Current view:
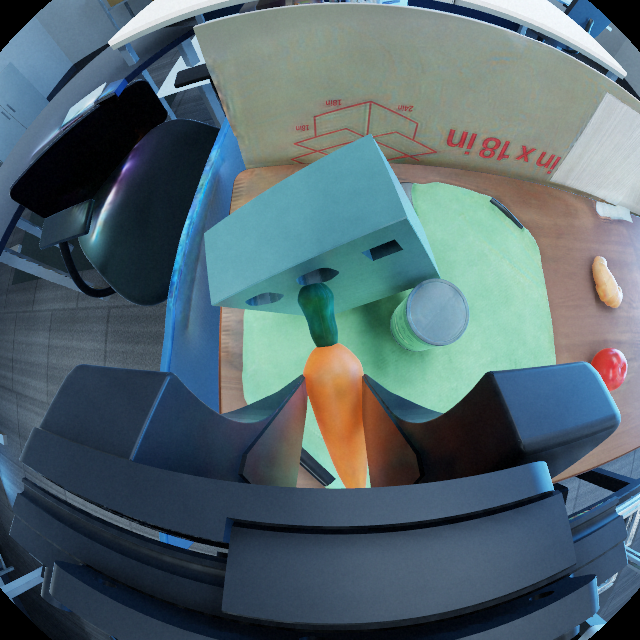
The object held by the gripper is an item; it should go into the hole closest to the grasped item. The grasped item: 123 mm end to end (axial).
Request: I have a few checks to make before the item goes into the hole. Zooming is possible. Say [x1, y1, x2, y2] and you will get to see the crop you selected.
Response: [190, 230, 370, 410]
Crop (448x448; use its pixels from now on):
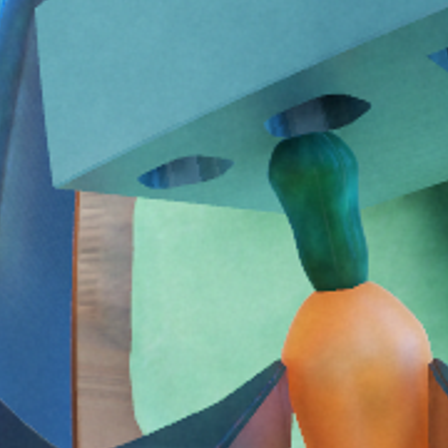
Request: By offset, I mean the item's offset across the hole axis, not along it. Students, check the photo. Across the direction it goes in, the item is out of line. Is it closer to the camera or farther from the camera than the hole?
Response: Farther
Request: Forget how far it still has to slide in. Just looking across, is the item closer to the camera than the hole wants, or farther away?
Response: farther away
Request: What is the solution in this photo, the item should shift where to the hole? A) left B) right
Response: B
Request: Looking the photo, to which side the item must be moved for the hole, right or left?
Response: Right
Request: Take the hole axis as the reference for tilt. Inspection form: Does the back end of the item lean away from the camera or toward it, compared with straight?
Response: The back end leans 12.4° away from the camera.
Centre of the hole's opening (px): [318, 116]
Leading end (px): [303, 134]
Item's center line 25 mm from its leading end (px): [333, 261]
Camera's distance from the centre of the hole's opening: 13.5 cm
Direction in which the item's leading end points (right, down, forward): [-0.23, -0.97, -0.04]
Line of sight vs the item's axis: 84.8 degrees
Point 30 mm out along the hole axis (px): [355, 272]
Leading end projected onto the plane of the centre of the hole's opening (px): [301, 126]
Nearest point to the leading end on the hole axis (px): [320, 124]
